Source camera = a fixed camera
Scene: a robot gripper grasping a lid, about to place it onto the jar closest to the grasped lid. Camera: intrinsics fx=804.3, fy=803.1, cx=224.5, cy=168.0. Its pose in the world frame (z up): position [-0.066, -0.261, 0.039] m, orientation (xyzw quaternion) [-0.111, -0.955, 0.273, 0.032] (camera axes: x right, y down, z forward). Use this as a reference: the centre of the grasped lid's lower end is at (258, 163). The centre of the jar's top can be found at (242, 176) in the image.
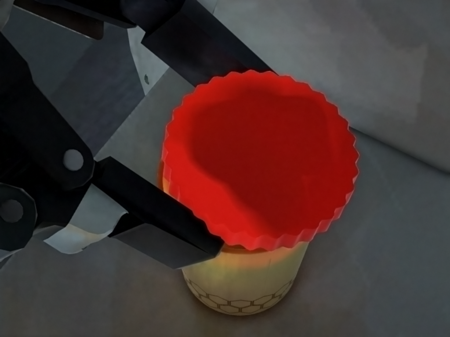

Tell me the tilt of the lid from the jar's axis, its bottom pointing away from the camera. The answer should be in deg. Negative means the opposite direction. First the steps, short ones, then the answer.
Bottom at (258, 163)
10 mm back along its center line: (264, 143)
If it were straight, that would be at (259, 142)
The difference has a component of 0.7 px toward the camera
At about 3.32 px/mm, that's 0.7 / 3.32 = 0.2 mm
Its tail end leans asin(0.2 / 10) = 1° that way, so its bottom points away from the camera
Final answer: 1

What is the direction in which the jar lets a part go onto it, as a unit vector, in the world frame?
[0.00, 0.00, -1.00]

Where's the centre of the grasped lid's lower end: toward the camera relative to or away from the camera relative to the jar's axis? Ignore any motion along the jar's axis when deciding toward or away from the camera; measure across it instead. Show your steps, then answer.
Bottom at (258, 163), jar at (242, 176)
Gap along the axis ≈ 3.5 mm
Pushed straight on, it lands at (257, 170)
Its miss has a component of 6.4 px away from the camera
Scale that way ≈ 3.23 px/mm
Offset = 6.4 / 3.23 = 2.0 mm
Final answer: away

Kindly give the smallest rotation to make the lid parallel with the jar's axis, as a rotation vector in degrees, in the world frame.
[3, 6, 0]

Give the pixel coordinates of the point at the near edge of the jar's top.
(238, 254)

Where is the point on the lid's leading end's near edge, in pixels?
(254, 251)

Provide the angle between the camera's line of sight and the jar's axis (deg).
31 degrees

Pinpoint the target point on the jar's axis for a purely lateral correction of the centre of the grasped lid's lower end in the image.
(242, 169)

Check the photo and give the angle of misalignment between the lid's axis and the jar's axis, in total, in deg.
7 degrees
